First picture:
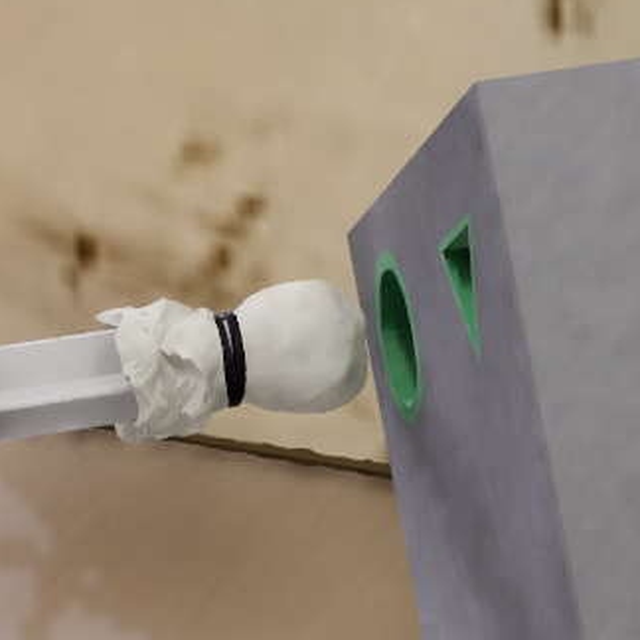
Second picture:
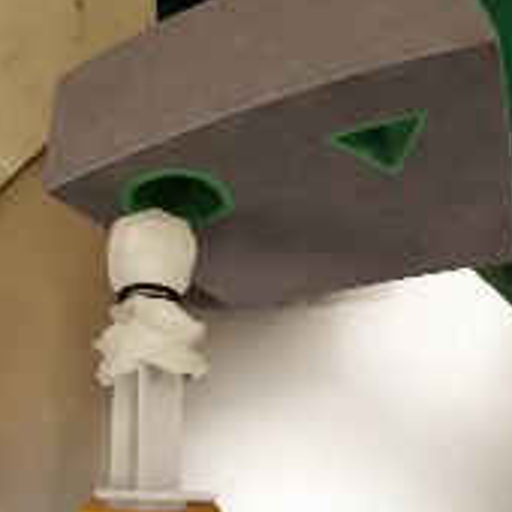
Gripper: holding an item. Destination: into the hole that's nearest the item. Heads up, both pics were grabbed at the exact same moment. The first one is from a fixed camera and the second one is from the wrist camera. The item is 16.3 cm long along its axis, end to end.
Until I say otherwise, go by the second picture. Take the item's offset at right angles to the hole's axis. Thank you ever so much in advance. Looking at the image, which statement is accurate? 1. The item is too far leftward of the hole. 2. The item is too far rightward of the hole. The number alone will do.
1
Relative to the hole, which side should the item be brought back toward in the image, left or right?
Right
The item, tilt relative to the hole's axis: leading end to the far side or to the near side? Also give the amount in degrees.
0°
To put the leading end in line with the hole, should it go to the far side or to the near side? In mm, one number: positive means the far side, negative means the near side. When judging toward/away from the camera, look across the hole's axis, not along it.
-2
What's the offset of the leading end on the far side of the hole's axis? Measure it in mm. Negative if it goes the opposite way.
+2
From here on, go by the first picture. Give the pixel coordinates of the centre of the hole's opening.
[398, 339]
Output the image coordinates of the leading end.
[364, 341]
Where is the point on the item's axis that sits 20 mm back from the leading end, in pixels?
[228, 361]
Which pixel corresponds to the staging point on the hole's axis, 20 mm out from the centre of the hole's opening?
[261, 360]
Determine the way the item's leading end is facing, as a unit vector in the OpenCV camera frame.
[0.97, -0.14, 0.18]
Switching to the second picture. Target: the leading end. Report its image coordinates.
[152, 219]
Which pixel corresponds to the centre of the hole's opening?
[176, 201]
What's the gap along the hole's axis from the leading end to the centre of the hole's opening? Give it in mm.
4 mm
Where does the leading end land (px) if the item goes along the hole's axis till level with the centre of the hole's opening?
[153, 205]
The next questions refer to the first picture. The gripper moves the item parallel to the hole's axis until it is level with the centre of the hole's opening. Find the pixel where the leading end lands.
[389, 337]
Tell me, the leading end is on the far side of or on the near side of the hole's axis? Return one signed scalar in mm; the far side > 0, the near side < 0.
+6
